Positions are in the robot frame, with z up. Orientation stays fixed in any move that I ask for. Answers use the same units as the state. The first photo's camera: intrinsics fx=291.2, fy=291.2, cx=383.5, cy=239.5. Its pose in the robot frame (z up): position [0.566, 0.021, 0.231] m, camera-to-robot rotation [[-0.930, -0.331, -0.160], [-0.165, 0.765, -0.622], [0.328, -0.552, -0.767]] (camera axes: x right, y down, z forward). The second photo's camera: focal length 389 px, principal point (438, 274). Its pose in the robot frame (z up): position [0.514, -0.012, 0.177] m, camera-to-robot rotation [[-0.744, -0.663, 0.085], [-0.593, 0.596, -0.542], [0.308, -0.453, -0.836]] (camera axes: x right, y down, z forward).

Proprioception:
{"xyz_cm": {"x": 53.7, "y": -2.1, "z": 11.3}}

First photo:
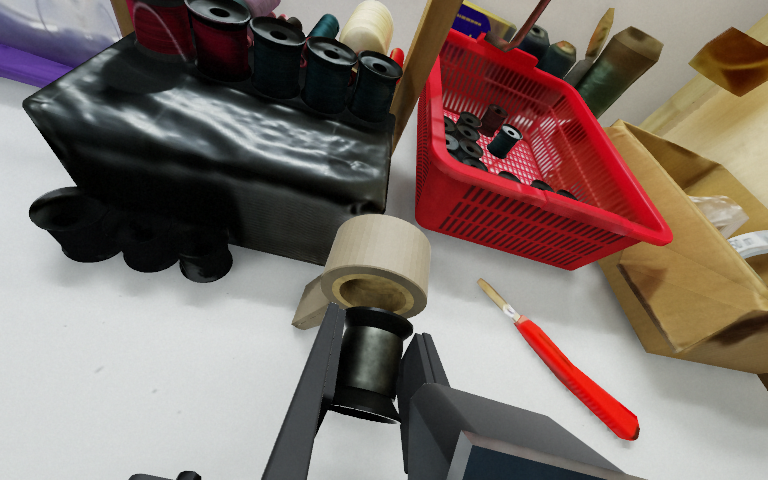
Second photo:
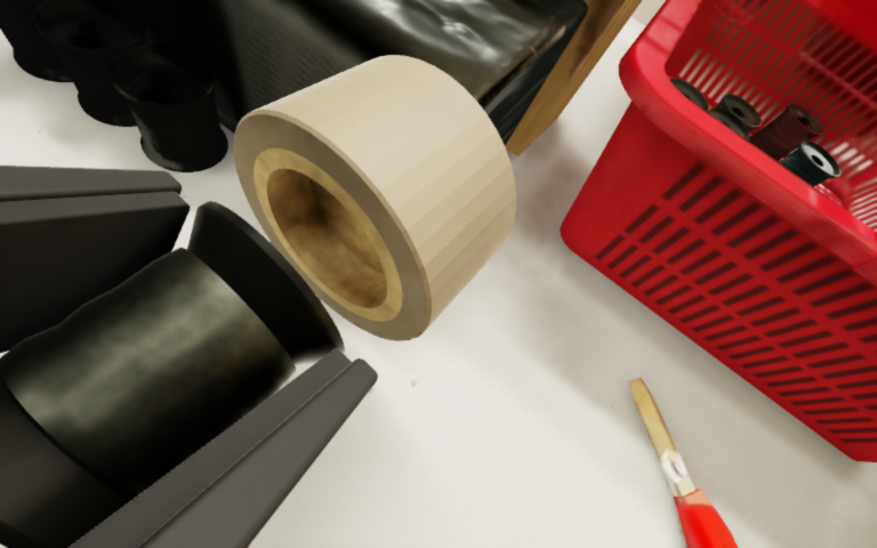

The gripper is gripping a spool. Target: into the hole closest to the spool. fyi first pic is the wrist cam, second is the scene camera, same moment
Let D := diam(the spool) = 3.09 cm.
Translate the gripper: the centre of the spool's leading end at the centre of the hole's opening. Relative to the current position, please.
{"x": 0.3, "y": -1.4, "z": -0.6}
